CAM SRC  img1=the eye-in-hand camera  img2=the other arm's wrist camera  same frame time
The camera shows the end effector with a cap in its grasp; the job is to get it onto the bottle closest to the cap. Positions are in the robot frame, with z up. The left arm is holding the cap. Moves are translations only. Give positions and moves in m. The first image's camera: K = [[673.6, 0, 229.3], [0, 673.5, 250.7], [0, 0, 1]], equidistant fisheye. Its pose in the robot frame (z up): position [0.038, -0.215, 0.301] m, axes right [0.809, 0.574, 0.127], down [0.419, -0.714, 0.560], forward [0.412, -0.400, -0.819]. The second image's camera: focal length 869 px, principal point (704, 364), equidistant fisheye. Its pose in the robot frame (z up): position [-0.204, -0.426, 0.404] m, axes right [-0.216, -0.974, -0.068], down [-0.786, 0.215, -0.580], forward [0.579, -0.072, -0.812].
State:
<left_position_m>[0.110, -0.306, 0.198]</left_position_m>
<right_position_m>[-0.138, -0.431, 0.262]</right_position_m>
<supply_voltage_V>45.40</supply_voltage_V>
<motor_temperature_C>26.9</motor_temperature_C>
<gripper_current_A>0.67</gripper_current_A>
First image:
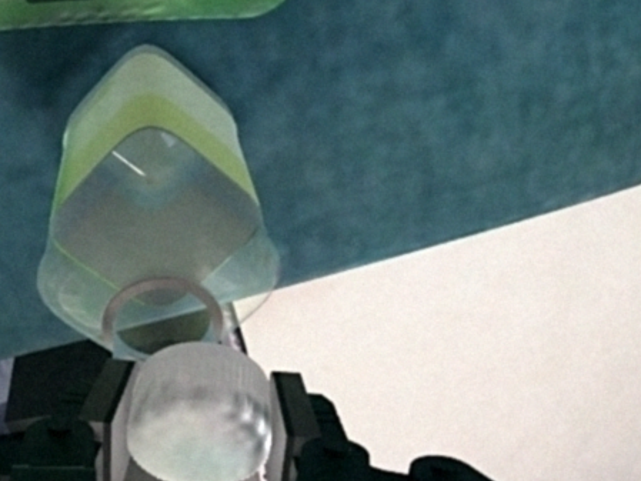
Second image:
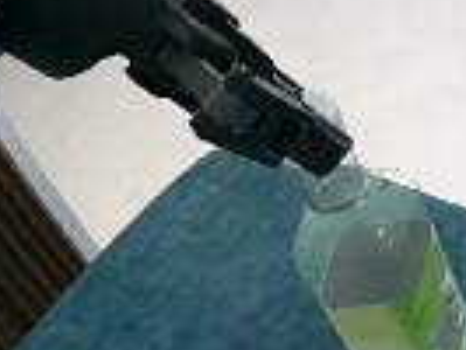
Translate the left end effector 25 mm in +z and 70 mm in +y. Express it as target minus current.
[0.000, 0.070, 0.025]
